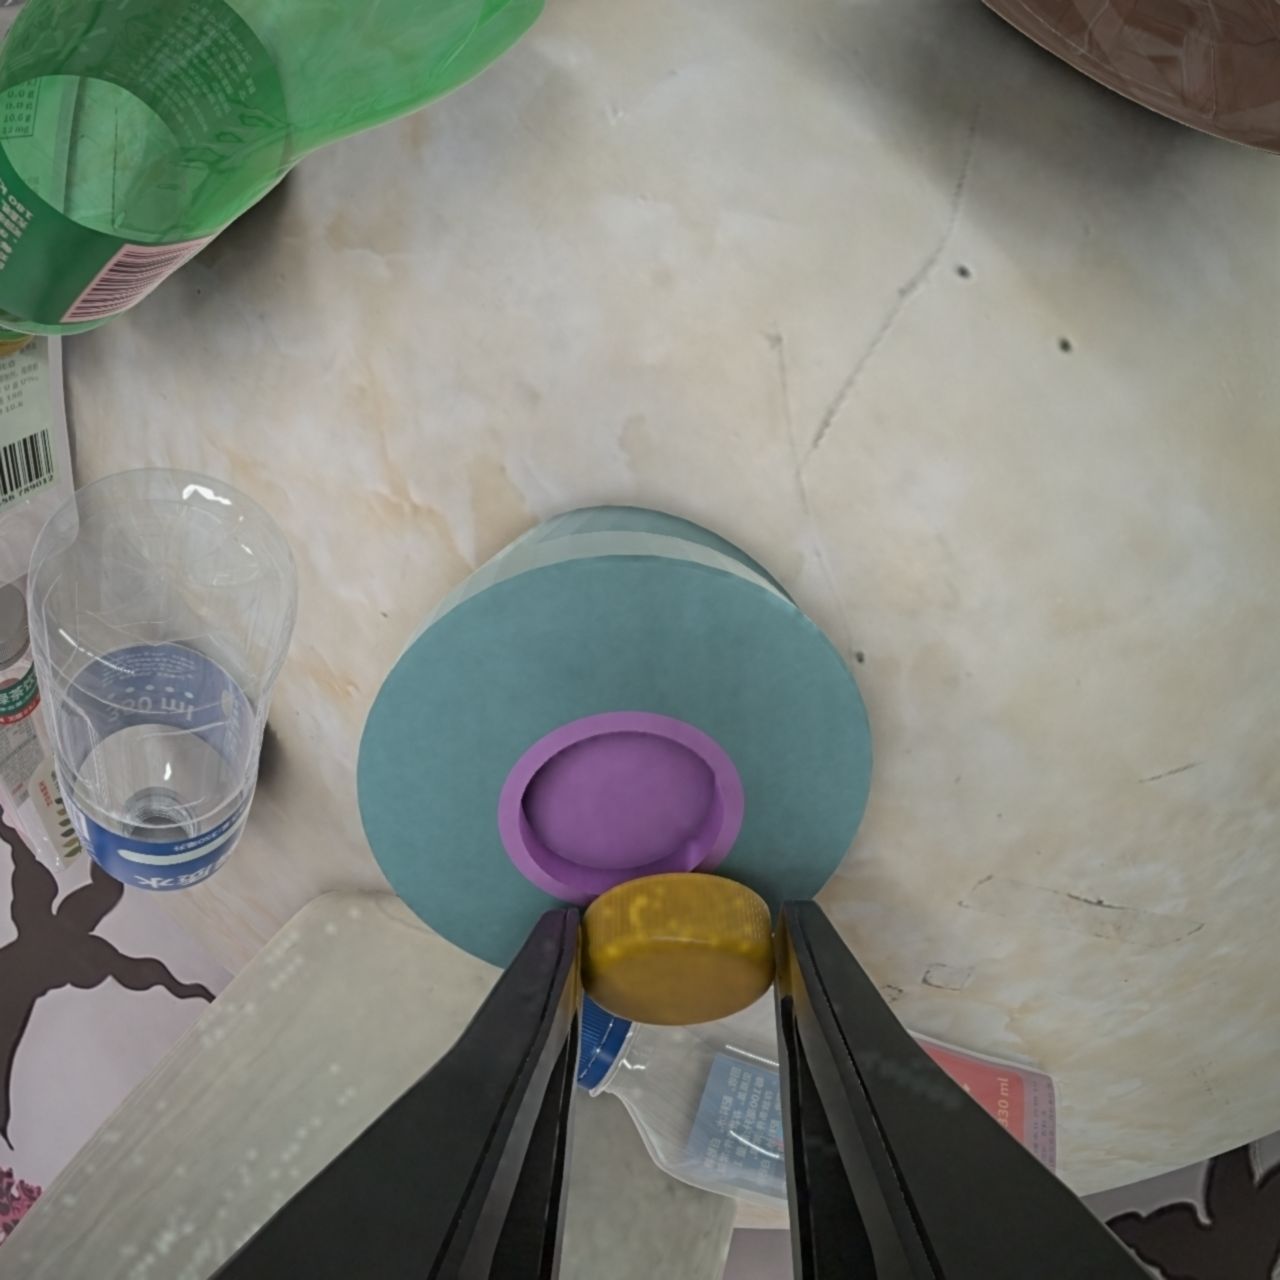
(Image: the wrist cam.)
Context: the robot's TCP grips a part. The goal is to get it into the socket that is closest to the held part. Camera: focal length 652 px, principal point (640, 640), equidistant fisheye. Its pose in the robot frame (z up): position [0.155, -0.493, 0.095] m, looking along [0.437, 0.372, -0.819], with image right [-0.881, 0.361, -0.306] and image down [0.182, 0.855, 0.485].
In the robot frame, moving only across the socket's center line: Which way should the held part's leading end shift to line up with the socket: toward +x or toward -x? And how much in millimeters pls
1 mm +x
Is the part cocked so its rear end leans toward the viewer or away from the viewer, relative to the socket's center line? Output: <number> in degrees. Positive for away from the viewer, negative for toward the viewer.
9
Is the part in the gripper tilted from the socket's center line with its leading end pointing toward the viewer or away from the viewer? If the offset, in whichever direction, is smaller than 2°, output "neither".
toward
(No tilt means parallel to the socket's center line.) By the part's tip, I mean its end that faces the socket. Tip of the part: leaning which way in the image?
Right
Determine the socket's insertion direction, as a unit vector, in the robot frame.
[0.44, 0.00, -0.90]
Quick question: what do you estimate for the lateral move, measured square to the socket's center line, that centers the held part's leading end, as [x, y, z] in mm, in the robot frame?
[0.6, -19.5, 0.3]
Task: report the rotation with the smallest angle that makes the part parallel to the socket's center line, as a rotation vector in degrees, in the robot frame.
[6, -10, 3]
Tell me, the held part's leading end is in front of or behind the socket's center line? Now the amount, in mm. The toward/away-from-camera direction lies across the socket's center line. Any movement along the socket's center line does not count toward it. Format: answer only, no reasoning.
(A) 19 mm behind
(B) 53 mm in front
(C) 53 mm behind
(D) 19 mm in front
A
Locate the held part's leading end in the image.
(676, 929)
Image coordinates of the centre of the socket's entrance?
(622, 821)
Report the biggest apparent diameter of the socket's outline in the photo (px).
206
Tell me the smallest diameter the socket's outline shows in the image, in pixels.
163
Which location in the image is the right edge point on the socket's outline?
(724, 801)
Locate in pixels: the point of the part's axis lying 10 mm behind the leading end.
(678, 982)
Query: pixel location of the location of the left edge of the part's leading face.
(583, 935)
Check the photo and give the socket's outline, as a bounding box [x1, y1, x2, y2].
[519, 731, 724, 895]
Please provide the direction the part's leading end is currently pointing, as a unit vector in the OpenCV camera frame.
[0.00, -0.51, 0.86]
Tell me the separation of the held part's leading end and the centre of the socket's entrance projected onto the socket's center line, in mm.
6
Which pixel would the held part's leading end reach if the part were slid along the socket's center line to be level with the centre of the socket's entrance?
(670, 902)
